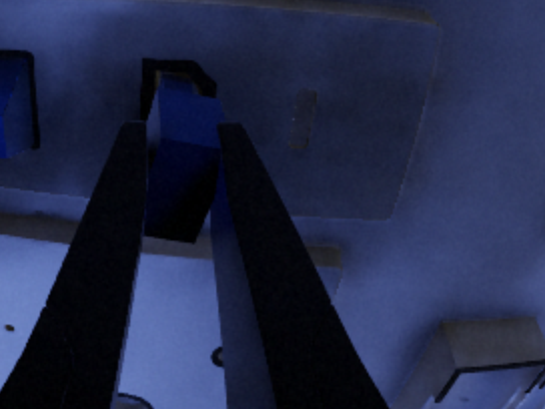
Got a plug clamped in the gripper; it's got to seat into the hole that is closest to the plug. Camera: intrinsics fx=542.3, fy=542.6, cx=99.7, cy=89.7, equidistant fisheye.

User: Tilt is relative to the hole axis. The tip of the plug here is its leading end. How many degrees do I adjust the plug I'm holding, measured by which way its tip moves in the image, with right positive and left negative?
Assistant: 8°

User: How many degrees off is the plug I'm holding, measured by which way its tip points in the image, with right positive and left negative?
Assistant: -8°

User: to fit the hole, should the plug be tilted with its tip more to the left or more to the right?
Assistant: right

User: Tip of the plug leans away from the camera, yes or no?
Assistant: No

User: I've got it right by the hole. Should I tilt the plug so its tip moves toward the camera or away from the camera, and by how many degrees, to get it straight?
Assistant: Tip away from the camera, 3°

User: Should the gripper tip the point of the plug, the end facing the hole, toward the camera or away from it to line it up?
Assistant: Away from it

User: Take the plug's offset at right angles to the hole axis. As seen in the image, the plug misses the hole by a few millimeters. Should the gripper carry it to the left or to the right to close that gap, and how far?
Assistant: To the right, 1.1 mm

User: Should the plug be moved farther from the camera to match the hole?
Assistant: Yes
